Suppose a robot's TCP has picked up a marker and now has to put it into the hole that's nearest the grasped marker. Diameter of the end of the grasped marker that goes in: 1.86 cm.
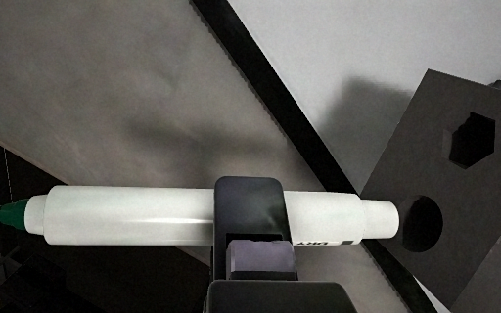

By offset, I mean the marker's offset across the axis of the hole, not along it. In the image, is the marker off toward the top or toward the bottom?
Bottom
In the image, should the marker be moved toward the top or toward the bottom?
Top
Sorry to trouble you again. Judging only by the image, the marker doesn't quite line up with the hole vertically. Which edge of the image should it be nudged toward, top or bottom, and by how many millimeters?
Top, 0.8 mm
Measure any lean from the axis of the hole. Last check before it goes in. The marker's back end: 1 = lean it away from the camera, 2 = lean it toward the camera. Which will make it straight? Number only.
2
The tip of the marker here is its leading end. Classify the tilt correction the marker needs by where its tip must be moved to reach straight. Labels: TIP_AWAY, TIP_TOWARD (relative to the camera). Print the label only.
TIP_AWAY
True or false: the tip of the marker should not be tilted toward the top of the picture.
True
